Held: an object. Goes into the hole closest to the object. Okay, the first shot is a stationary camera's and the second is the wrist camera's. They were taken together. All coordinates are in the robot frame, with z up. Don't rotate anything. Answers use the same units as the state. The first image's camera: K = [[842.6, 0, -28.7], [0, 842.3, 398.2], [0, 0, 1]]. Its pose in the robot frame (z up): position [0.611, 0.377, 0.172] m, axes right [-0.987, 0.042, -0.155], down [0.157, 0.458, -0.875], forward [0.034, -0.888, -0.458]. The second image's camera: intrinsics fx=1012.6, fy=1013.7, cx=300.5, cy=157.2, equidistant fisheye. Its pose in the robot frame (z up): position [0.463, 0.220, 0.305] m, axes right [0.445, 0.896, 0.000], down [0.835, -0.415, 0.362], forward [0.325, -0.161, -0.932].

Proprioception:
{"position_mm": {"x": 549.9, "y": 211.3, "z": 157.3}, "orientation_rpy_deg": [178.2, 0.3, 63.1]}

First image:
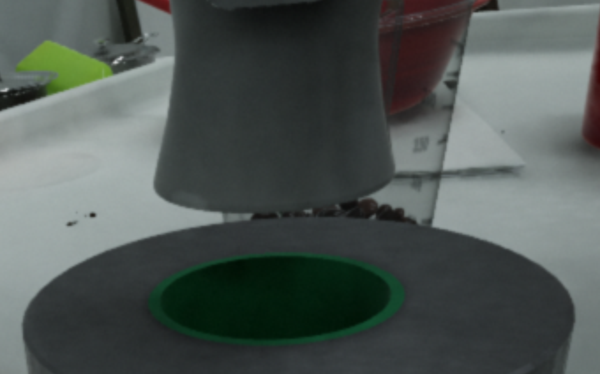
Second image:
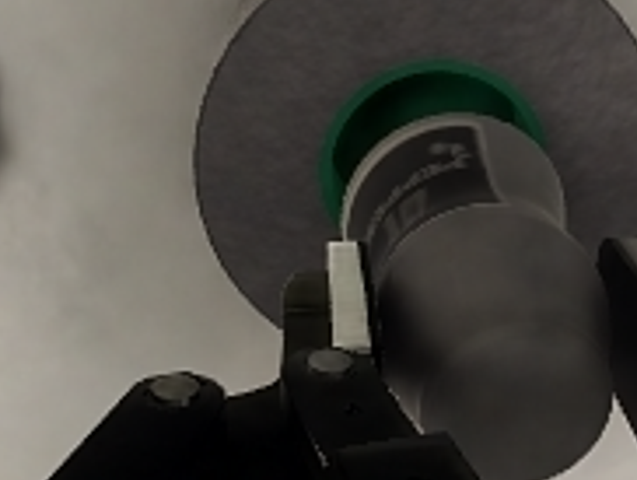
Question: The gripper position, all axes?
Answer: {"x": 549.9, "y": 211.3, "z": 157.3}
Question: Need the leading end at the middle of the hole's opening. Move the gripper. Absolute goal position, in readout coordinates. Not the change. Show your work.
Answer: Now at {"x": 549.9, "y": 211.3, "z": 157.3}
Move by {"x": -0.7, "y": -0.5, "z": -24.6}
x: 549.9 - 0.7 = 549.2
y: 211.3 - 0.5 = 210.8
z: 157.3 - 24.6 = 132.7
Answer: {"x": 549.2, "y": 210.8, "z": 132.7}
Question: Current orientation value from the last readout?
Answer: [178.2, 0.3, 63.1]
